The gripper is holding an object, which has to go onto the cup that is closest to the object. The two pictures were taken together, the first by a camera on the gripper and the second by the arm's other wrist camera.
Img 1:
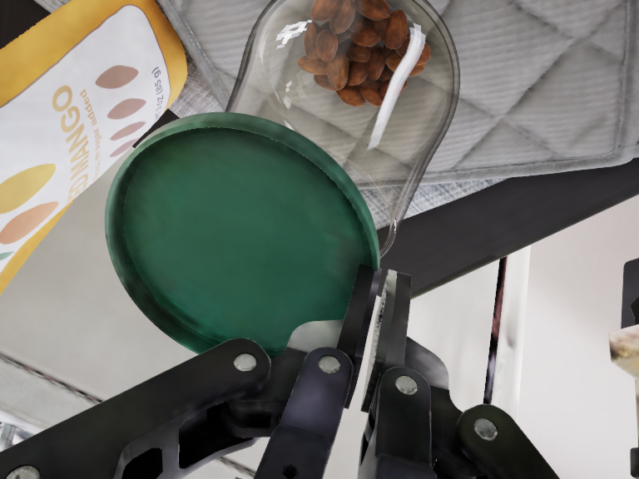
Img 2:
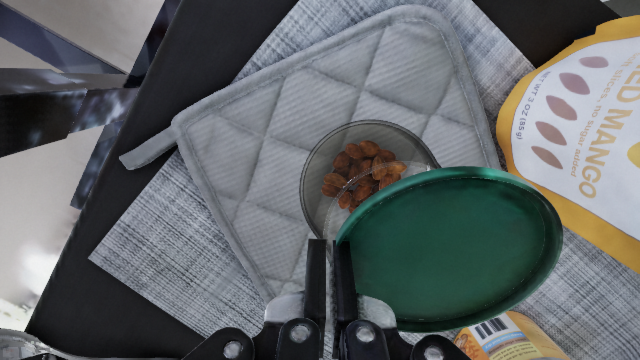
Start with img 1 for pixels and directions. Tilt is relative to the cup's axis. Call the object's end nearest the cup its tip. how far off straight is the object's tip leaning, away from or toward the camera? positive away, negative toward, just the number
+22°

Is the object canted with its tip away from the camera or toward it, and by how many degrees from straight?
Tip away from the camera, 22°

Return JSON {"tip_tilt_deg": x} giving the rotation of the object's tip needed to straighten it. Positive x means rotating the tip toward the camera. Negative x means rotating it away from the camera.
{"tip_tilt_deg": 22}

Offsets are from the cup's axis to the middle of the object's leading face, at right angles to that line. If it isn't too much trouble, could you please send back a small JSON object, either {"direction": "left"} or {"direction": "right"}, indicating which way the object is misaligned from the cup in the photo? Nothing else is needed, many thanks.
{"direction": "left"}

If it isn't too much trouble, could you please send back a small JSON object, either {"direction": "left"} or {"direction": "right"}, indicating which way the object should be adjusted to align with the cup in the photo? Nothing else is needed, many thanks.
{"direction": "right"}

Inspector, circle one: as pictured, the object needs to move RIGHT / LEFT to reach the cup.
Right
